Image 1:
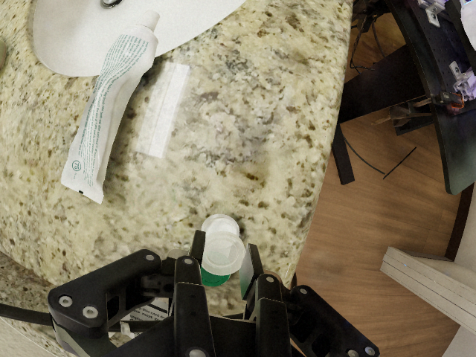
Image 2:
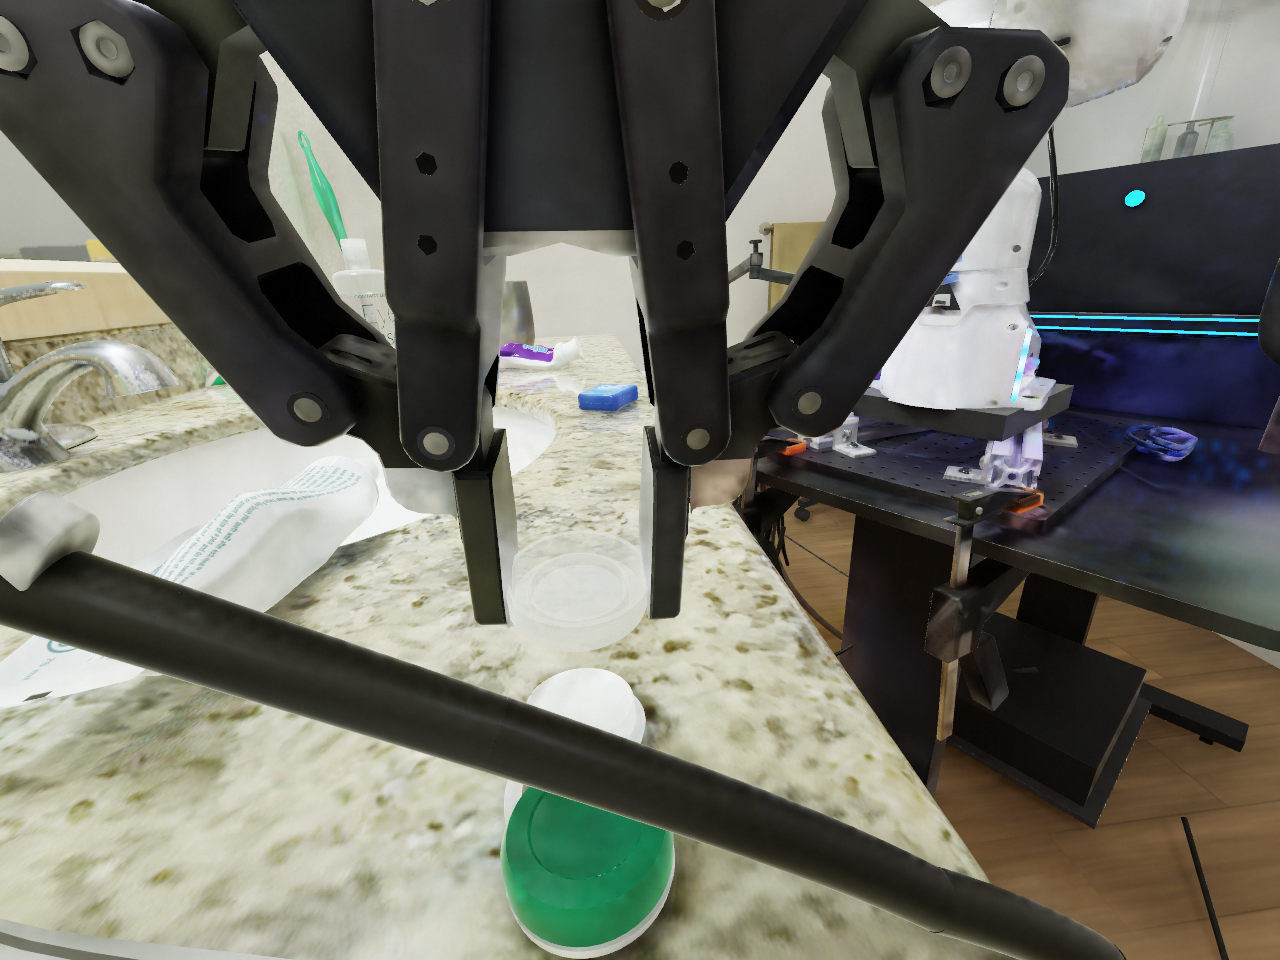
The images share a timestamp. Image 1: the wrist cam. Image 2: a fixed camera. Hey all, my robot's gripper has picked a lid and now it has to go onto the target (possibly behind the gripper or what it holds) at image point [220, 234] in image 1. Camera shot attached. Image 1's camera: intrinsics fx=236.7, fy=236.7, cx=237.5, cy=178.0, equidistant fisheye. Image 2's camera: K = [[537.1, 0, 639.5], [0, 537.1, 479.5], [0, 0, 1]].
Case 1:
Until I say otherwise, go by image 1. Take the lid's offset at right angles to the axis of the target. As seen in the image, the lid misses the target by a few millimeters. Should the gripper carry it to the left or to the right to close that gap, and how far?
To the left, 1.8 mm
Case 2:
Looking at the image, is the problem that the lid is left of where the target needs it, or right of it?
It's right of it.
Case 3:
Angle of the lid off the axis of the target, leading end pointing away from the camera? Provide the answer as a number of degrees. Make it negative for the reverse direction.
-10
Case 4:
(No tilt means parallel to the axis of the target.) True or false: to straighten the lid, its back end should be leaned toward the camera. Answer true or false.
true
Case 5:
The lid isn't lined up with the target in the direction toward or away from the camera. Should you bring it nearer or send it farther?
Nearer
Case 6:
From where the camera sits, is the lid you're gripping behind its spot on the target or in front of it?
Behind
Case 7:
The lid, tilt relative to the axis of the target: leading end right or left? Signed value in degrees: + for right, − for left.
-1
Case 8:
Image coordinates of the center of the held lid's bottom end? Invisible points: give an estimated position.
[222, 250]
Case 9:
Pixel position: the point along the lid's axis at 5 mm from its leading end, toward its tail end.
[222, 254]
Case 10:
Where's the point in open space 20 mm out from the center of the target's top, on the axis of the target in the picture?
[219, 242]
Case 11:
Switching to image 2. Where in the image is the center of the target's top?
[579, 701]
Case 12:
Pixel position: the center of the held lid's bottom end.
[578, 597]
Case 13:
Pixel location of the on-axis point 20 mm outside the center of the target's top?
[572, 634]
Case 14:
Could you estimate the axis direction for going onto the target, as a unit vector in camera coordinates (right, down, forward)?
[0.04, 0.93, 0.35]
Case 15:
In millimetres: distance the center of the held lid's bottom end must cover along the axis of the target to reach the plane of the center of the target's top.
31.2 mm
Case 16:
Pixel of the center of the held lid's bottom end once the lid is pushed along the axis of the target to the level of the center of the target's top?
[589, 706]
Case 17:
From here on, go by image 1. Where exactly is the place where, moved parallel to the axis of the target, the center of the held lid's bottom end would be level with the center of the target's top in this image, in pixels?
[222, 237]
